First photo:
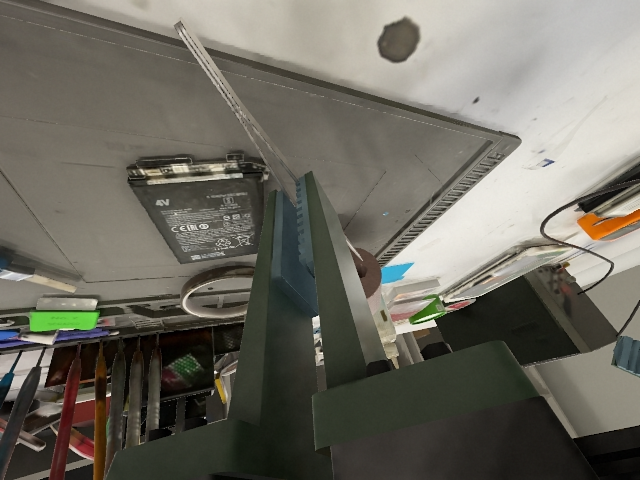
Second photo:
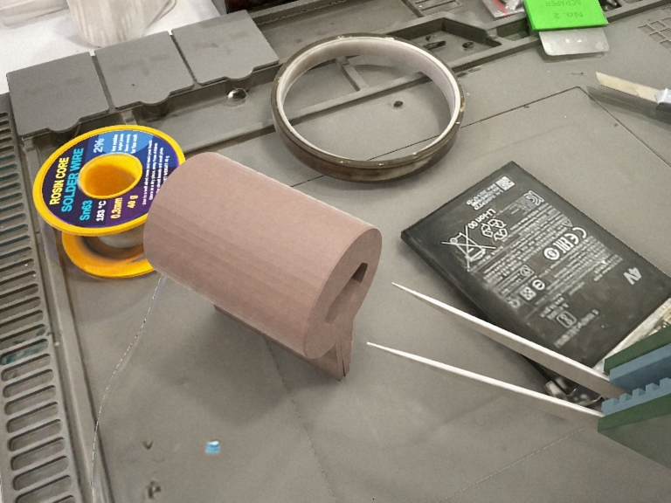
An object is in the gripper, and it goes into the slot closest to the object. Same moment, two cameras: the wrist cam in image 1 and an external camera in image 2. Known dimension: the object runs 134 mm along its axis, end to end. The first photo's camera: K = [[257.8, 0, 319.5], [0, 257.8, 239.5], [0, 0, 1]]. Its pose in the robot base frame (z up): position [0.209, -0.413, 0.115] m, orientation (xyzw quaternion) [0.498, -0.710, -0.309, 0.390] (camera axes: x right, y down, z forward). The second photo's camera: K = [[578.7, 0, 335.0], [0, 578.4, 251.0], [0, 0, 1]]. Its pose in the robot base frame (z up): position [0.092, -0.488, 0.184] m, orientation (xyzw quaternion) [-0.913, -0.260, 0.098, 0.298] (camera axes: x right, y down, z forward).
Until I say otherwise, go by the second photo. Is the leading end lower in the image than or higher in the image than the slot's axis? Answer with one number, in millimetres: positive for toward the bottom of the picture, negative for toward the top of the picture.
0.2

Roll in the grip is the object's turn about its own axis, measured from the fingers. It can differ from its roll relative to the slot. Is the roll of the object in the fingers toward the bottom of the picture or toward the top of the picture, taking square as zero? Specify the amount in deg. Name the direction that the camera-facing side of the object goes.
down, 5°

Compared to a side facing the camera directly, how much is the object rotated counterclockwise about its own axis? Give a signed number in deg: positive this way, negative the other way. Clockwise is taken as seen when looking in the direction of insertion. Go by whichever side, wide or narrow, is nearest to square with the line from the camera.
-24

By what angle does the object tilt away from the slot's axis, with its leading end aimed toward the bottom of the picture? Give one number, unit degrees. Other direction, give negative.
5

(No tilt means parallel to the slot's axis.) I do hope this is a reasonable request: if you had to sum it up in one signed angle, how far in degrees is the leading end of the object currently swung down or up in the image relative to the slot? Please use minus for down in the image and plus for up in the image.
-5°

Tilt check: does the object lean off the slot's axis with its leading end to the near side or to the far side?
near side

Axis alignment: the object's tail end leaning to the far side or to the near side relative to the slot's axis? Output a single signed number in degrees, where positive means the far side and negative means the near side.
11
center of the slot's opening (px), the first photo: (351, 273)
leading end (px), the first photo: (349, 267)
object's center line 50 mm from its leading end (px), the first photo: (319, 223)
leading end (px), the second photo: (379, 312)
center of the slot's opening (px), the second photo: (346, 294)
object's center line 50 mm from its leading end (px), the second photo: (564, 388)
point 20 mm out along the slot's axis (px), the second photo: (412, 328)
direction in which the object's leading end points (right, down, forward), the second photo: [-0.92, -0.37, 0.15]
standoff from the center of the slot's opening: 10.4 mm
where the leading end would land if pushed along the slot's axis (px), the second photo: (346, 295)
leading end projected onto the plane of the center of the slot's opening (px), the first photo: (350, 273)
